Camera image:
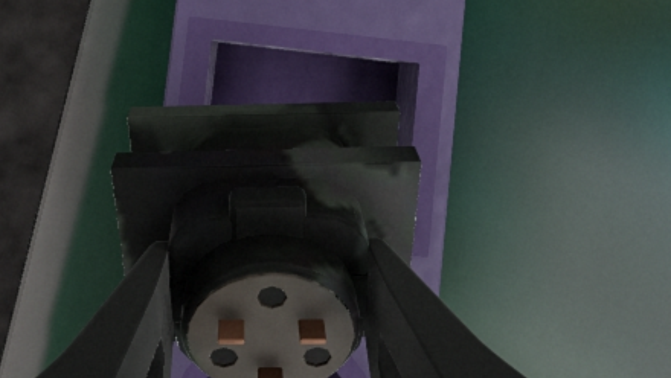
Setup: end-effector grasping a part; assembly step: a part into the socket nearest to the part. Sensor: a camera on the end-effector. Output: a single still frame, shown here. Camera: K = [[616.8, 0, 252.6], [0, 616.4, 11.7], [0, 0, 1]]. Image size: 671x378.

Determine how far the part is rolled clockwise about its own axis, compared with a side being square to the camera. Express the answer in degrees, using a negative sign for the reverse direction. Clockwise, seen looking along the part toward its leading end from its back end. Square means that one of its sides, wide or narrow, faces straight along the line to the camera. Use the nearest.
1
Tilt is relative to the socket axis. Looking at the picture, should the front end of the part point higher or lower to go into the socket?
lower
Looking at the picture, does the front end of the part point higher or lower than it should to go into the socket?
higher
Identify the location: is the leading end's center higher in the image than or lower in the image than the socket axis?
Lower
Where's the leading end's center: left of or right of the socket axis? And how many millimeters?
Left, 10.9 mm
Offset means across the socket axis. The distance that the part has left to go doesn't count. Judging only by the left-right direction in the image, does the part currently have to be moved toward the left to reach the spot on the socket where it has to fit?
No
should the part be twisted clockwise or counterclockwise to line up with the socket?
clockwise
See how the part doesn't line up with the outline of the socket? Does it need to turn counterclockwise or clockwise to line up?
clockwise
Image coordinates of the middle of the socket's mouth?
(306, 134)
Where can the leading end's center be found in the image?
(264, 188)
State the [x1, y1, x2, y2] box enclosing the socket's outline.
[191, 39, 419, 233]
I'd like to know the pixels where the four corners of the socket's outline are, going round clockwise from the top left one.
(211, 39), (419, 62), (403, 233), (191, 207)
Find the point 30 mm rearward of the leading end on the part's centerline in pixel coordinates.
(269, 307)
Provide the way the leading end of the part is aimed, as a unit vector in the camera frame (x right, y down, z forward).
[-0.01, -0.39, 0.92]
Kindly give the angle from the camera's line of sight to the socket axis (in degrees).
8 degrees
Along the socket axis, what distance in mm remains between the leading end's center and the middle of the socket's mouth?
Can't tell exactly when looking along the axis: roughly 18 to 36 mm. A side view would help.
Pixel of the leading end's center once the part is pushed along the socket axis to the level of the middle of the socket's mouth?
(264, 164)
